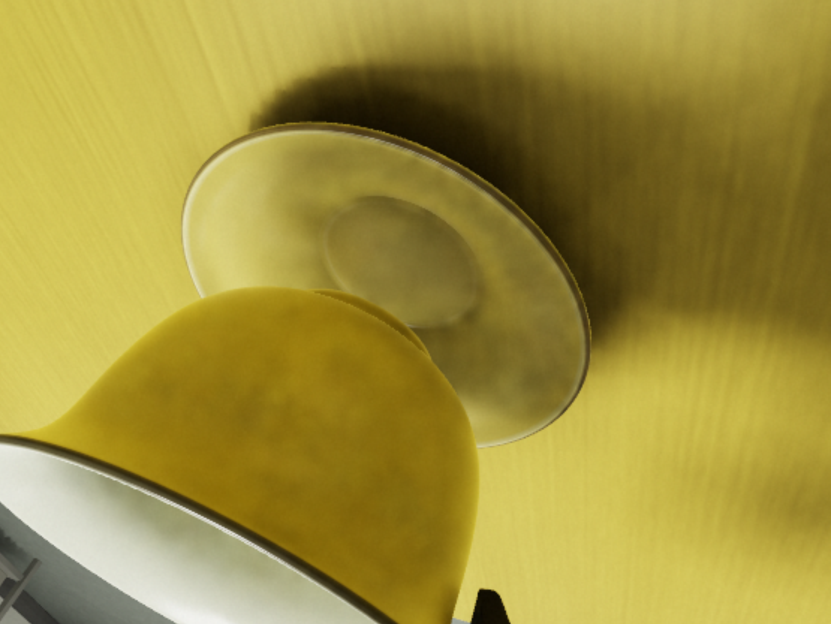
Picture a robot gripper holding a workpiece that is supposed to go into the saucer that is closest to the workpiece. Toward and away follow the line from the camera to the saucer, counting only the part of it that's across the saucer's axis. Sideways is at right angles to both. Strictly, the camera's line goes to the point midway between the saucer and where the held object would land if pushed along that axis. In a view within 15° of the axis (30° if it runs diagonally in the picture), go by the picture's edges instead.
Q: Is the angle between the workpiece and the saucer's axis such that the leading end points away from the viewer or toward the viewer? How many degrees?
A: Toward, 6°
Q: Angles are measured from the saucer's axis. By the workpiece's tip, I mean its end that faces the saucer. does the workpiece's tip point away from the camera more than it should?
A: no
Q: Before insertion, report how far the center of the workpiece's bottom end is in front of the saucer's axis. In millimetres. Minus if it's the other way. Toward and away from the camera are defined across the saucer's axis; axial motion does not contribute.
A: 7.5
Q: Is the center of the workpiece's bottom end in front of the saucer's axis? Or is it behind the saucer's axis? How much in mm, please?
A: In front, 7.5 mm
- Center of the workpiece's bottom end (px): [358, 343]
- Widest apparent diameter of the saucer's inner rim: 421 px
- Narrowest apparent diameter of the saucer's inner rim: 265 px
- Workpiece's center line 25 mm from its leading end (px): [302, 446]
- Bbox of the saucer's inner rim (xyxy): [187, 135, 578, 445]
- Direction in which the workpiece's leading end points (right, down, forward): [0.39, -0.75, 0.53]
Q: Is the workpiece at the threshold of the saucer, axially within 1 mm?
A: No
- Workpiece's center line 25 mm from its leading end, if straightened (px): [305, 440]
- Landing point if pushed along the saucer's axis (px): [383, 297]
